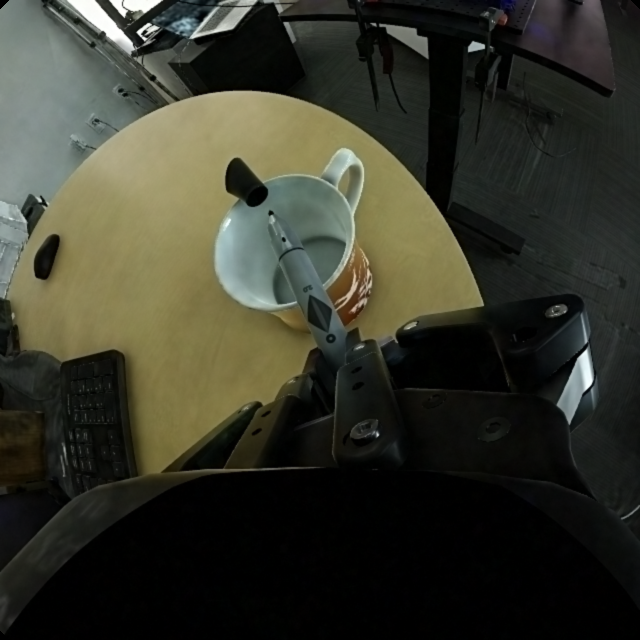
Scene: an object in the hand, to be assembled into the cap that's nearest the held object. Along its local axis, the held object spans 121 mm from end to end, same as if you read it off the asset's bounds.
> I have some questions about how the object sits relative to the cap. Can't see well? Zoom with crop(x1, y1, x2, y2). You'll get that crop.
crop(220, 160, 320, 260)
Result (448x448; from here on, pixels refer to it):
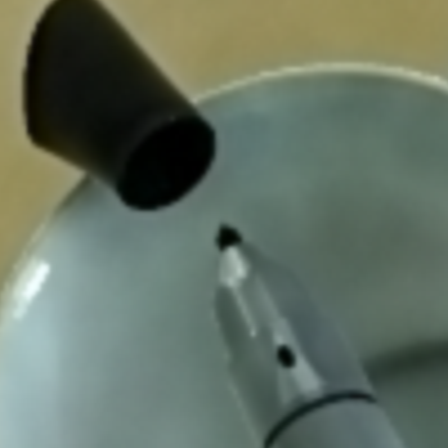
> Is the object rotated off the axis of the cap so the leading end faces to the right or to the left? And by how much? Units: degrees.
11.5° right
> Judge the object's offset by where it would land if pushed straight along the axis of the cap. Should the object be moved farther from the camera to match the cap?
Yes
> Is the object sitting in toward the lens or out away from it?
in
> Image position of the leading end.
(220, 222)
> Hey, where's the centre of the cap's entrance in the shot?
(167, 164)
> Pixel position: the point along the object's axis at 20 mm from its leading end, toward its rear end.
(273, 331)
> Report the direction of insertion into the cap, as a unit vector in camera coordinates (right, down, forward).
[-0.59, -0.75, 0.30]
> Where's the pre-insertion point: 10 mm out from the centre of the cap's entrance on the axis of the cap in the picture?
(202, 203)
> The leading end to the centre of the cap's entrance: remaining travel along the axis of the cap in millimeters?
16.3 mm
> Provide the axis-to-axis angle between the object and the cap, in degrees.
11.7
